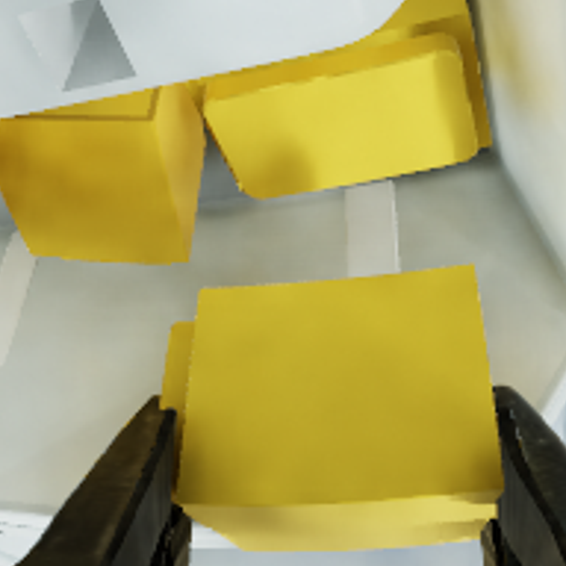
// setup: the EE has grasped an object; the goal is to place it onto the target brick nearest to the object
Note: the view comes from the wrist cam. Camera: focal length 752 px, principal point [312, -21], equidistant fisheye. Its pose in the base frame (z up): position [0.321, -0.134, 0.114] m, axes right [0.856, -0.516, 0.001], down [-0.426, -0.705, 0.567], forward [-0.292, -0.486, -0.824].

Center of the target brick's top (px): [344, 134]
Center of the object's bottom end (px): [349, 329]
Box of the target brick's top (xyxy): [194, 46, 481, 203]
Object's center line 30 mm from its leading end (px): [353, 517]
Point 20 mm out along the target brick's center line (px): [349, 231]
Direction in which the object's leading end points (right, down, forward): [0.01, -0.59, 0.81]
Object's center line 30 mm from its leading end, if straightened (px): [356, 516]

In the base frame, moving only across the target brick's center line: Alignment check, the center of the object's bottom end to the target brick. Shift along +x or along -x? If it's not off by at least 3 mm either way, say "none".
+x

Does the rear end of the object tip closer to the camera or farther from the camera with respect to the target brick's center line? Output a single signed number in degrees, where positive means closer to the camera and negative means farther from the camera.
-1

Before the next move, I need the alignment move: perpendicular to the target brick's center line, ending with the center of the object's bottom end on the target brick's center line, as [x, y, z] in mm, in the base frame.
[6.5, 11.3, 0.0]

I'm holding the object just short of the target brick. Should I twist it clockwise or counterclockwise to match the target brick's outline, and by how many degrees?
Counterclockwise, 5 degrees.

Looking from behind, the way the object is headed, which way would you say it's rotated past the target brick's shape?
Clockwise.

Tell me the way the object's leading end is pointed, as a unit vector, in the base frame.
[0.02, 0.02, -1.00]

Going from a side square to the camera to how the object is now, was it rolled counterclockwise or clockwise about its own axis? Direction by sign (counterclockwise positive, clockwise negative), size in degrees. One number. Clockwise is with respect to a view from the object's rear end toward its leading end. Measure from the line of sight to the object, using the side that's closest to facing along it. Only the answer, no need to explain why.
+7

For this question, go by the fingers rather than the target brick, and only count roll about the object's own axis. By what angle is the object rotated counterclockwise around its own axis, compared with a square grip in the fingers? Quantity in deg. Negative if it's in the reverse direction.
+8

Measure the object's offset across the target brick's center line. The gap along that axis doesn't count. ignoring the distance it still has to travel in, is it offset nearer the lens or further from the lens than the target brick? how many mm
further from the lens, 13 mm

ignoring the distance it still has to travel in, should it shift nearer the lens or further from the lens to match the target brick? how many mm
nearer the lens, 13 mm

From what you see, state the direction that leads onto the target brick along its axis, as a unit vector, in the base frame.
[0.00, 0.00, -1.00]

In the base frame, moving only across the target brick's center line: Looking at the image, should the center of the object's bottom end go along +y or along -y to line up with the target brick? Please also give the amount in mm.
+y, 11 mm
